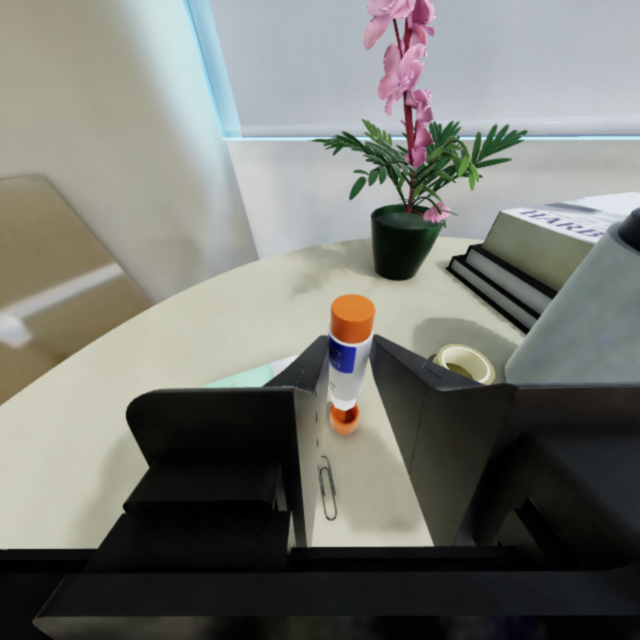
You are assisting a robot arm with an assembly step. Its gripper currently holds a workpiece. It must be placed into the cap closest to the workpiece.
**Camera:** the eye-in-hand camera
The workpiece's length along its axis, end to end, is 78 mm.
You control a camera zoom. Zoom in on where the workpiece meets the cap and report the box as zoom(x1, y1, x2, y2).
zoom(290, 340, 420, 470)
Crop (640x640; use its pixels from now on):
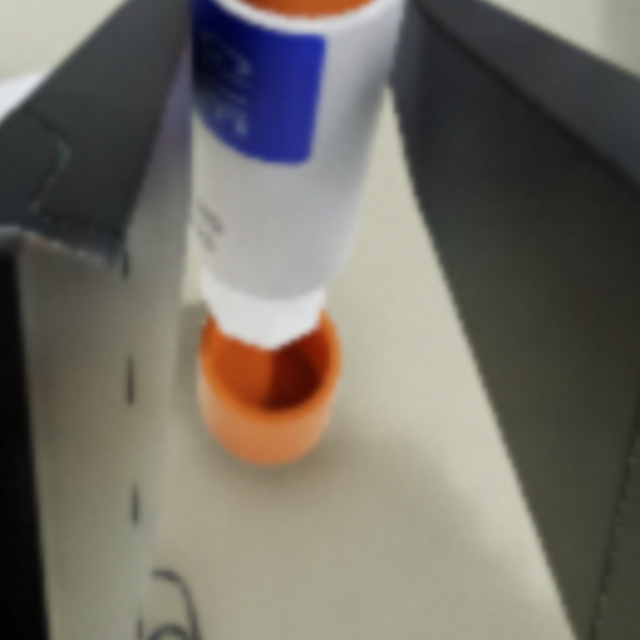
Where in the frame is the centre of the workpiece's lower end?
(263, 287)
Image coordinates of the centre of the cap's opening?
(269, 349)
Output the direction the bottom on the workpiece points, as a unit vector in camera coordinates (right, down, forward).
[0.02, 0.73, 0.68]
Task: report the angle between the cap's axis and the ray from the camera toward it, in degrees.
23 deg
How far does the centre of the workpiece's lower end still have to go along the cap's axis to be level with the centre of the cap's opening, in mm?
25.4 mm
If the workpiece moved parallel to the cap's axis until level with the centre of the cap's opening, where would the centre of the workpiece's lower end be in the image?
(257, 364)
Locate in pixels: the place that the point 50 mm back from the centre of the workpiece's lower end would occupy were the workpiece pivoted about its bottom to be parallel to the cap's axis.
(282, 60)
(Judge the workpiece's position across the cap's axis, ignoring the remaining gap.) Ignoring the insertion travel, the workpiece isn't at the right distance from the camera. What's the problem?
It's too close to the camera.
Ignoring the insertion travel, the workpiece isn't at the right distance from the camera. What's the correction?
Move it farther from the camera.
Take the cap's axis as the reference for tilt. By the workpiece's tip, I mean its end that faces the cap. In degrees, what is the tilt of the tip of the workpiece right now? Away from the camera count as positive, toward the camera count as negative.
-2°
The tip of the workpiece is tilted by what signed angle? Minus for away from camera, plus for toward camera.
+2°
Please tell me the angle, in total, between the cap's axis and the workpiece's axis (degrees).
2 deg
